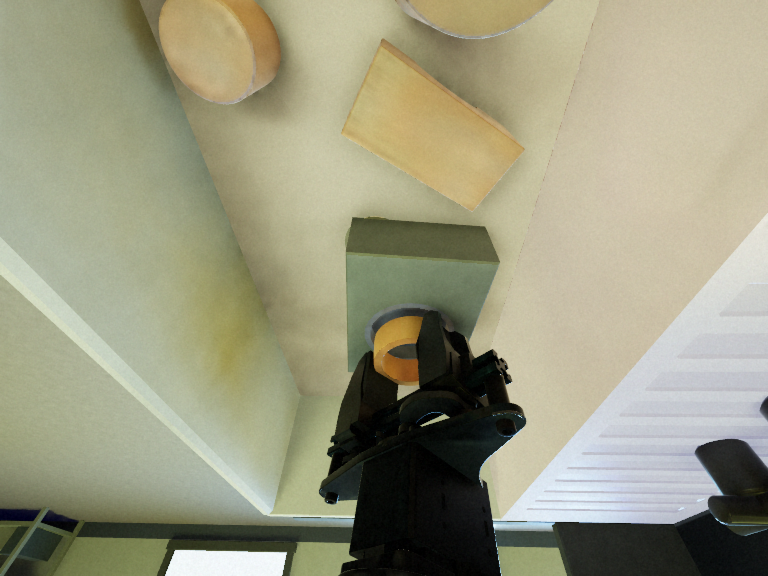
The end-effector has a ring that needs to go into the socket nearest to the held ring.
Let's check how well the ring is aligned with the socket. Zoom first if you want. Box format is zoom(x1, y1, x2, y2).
zoom(340, 270, 480, 410)
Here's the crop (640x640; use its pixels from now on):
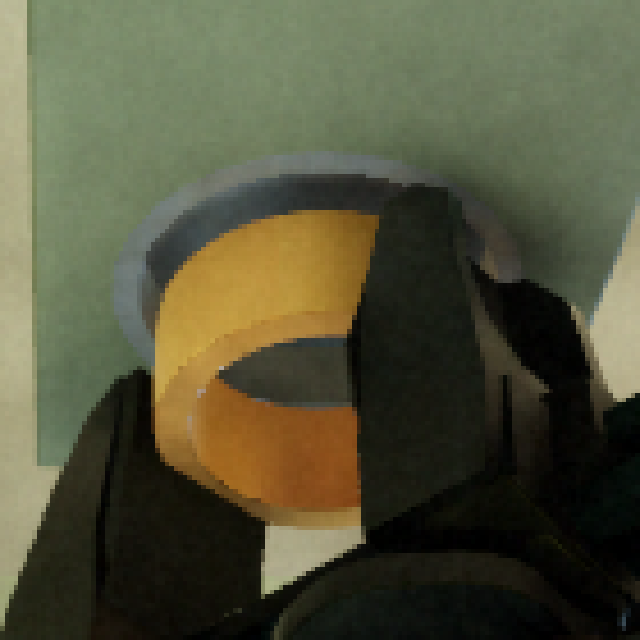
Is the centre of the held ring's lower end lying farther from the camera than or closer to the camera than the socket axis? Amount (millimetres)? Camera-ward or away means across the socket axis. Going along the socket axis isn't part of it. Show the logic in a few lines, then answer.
Leading end at x=320, y=327, socket at x=316, y=297
Gap along the axis ≈ 2.6 mm
Pushed straight in, it lands at x=319, y=311
Its miss has a component of 13.2 px farther from the camera
Scale that way ≈ 5.11 px/mm
Offset = 13.2 / 5.11 = 2.6 mm
So: farther, 2.6 mm
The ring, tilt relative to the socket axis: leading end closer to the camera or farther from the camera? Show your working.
Leading end at x=320, y=327
10 mm back along its center line: x=324, y=390
If it were straight, that would be at x=323, y=393
The difference has a component of 2.6 px closer to the camera
At about 5.03 px/mm, that's 2.6 / 5.03 = 0.5 mm
Its rear end leans asin(0.5 / 10) = 3° that way, so its leading end points farther from the camera
So: farther
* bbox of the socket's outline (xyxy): [137, 173, 497, 403]
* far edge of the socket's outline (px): x=321, y=404
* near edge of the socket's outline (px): x=310, y=172
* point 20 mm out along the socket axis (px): x=322, y=433
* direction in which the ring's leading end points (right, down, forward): [0.01, -0.63, 0.78]
